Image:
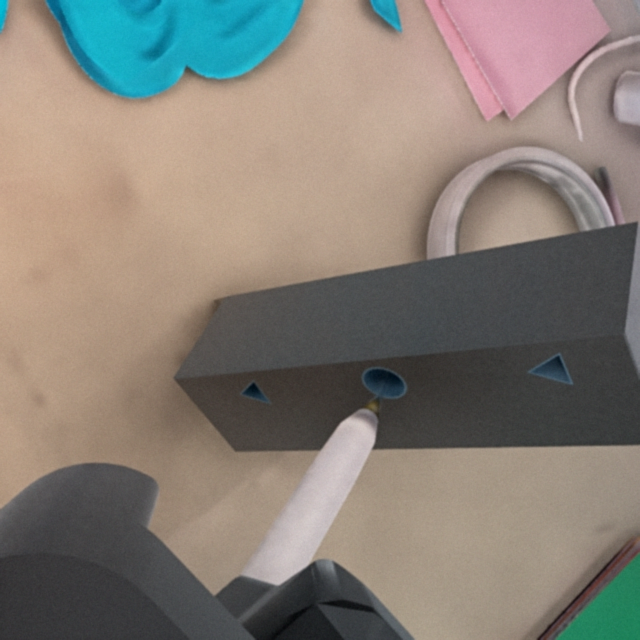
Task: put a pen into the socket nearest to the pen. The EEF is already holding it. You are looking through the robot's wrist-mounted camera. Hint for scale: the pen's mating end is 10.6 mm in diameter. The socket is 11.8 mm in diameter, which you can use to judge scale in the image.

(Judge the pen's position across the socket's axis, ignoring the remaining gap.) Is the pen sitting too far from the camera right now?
No
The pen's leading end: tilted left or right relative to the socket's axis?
right
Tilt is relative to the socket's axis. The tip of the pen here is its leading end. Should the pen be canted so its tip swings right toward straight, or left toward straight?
Left
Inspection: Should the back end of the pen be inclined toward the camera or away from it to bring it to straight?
The back end should be inclined 11.4° away from the camera.
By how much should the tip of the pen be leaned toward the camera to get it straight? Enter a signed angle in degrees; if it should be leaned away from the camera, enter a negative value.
11.4°
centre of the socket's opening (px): (384, 383)
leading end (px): (380, 395)
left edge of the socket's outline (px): (364, 375)
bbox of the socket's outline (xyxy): [363, 368, 404, 397]
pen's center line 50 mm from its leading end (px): (297, 532)
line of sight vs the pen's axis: 42.9°
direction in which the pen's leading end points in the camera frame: [0.42, -0.50, 0.76]
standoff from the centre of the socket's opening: 7.5 mm
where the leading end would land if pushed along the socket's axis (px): (388, 374)
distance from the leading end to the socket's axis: 4.3 mm
